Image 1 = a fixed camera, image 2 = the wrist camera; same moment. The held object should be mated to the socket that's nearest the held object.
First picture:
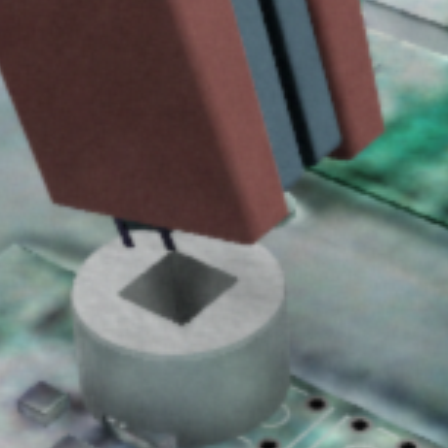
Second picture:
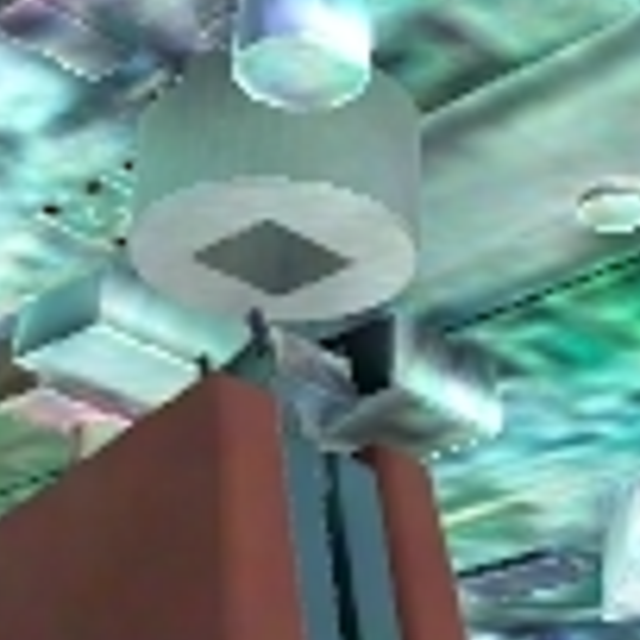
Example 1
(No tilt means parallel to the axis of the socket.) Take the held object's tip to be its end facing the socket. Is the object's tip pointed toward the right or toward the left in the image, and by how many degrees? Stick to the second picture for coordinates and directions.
Toward the left, 11.9°
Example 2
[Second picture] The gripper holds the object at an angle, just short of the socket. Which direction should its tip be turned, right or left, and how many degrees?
Right, 11.9 degrees
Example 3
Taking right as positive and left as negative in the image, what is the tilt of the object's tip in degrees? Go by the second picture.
-11.9°
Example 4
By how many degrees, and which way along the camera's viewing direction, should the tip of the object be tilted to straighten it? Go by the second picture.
16.4° toward the camera
